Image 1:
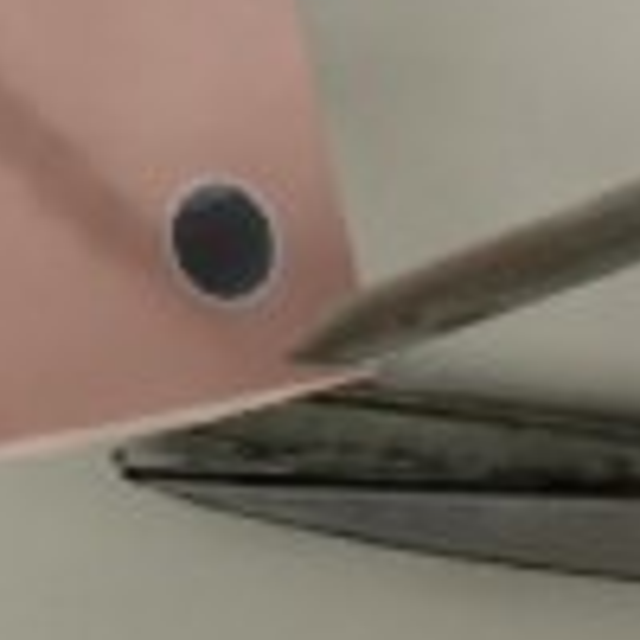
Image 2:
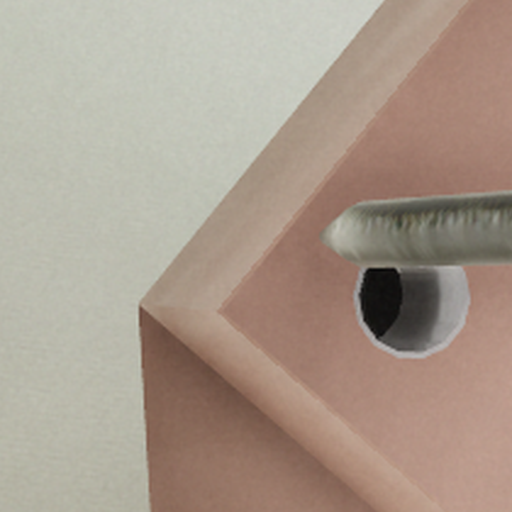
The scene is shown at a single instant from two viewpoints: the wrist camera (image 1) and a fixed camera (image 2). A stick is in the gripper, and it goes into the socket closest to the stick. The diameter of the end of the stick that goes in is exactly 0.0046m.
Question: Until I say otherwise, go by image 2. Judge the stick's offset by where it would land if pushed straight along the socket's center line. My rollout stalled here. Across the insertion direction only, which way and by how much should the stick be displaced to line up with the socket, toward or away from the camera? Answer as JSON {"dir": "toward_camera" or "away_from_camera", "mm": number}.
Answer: {"dir": "away_from_camera", "mm": 7.6}
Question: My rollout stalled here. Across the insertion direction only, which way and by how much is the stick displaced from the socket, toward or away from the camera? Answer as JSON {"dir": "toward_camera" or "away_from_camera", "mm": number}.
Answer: {"dir": "toward_camera", "mm": 7.6}
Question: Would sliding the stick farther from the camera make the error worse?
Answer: No
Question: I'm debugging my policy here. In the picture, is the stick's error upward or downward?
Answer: Upward
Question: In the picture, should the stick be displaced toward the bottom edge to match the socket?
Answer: Yes
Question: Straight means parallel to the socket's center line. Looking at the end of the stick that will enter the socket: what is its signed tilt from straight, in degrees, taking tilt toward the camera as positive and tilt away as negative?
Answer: 3°
